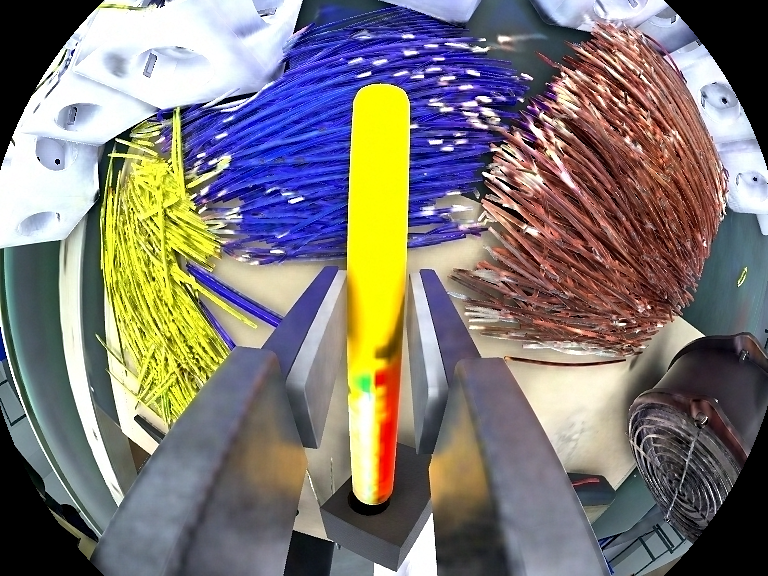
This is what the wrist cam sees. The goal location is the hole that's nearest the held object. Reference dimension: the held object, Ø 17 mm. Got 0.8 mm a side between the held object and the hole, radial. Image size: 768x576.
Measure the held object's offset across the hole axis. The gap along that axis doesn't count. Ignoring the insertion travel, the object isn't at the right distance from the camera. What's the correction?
Bring it closer to the camera.

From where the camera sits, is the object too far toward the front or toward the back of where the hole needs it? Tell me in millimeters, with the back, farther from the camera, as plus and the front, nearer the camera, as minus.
+2 mm

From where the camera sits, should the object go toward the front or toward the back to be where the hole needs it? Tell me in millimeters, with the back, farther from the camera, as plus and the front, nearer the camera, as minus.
-2 mm

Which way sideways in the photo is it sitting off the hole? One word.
right
